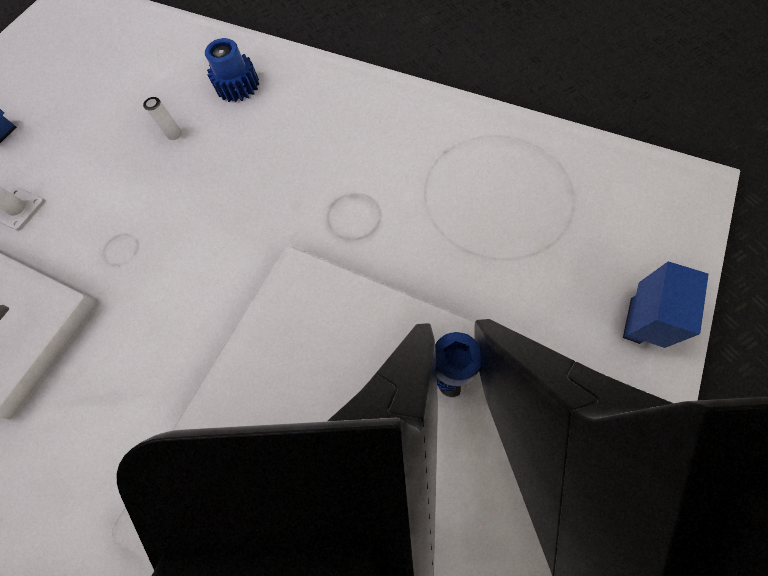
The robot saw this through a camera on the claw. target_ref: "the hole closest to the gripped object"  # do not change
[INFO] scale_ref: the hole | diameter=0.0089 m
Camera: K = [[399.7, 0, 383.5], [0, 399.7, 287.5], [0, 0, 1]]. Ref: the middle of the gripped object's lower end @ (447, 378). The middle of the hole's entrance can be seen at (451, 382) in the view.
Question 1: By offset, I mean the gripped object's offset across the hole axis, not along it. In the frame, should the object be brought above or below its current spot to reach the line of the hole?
Below
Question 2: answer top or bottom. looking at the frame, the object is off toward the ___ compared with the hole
top
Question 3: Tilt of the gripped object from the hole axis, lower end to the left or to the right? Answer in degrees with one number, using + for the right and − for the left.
-1
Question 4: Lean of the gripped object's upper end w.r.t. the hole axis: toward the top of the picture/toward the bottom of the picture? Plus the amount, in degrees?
3° up
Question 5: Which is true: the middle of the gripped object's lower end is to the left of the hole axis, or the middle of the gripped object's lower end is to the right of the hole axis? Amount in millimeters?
1.5 mm left
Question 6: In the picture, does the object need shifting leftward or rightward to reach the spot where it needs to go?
It needs shifting rightward.
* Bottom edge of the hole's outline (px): (452, 397)
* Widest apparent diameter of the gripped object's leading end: 27 px
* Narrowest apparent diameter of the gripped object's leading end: 25 px
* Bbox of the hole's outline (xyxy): [437, 368, 466, 396]
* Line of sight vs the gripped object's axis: 14°
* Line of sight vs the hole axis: 10°
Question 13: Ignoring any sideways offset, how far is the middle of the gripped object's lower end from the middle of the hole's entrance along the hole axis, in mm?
Can't tell exactly when looking along the axis: roughly 0 to 6 mm. A side view would help.
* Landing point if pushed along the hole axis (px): (446, 379)
